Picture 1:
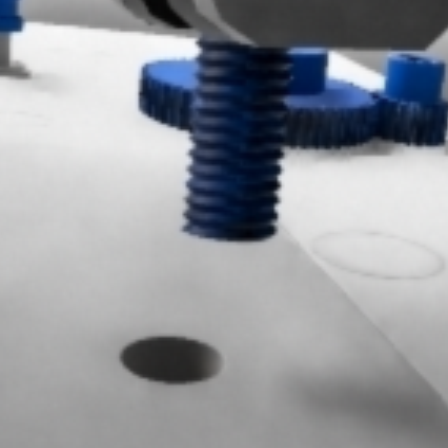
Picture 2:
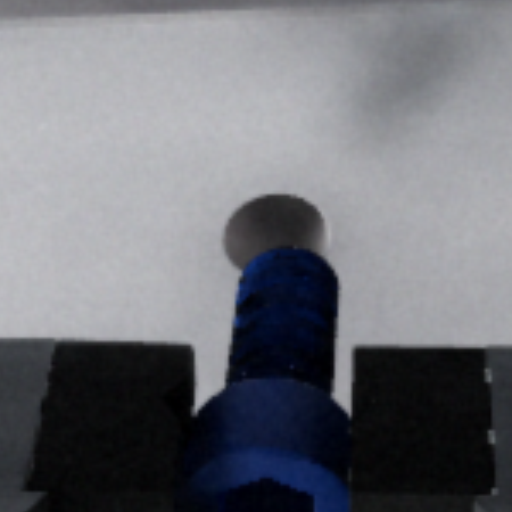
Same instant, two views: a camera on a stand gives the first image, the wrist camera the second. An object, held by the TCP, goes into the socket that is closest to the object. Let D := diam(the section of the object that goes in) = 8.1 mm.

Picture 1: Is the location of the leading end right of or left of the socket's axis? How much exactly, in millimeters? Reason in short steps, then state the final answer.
Leading end at (229, 232), socket at (173, 357)
Gap along the axis ≈ 12.0 mm
Pushed straight in, it lands at (216, 357)
Its miss has a component of 42.5 px right
Scale that way ≈ 11.23 px/mm
Offset = 42.5 / 11.23 = 3.8 mm
Final answer: right, 3.8 mm
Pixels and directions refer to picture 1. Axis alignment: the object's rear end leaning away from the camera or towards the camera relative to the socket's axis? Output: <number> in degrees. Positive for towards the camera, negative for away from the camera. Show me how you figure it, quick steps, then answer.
If it were straight, the object would be seen about 71° from end-on
It's seen about 79° from end-on
Its rear end leans 79 - 71 = 8° away from the camera, so its leading end points towards the camera
Final answer: -8
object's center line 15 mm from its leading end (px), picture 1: (244, 53)
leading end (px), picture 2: (289, 284)
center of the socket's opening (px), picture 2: (276, 238)
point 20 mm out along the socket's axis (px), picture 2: (293, 383)
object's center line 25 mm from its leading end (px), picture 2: (269, 487)
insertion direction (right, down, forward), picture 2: [-0.11, -0.57, 0.82]
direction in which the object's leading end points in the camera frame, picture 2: [0.01, -0.55, 0.83]
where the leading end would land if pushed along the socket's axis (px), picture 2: (279, 201)
